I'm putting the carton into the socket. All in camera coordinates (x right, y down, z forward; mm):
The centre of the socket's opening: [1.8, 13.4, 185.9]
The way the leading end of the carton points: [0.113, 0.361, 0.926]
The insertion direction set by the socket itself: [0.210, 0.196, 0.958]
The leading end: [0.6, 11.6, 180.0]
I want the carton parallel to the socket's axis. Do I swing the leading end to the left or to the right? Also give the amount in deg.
5° right
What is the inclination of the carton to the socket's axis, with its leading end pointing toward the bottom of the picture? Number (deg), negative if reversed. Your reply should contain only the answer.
10
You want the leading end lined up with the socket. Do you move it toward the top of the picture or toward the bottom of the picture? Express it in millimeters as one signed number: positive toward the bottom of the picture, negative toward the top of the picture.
0.5
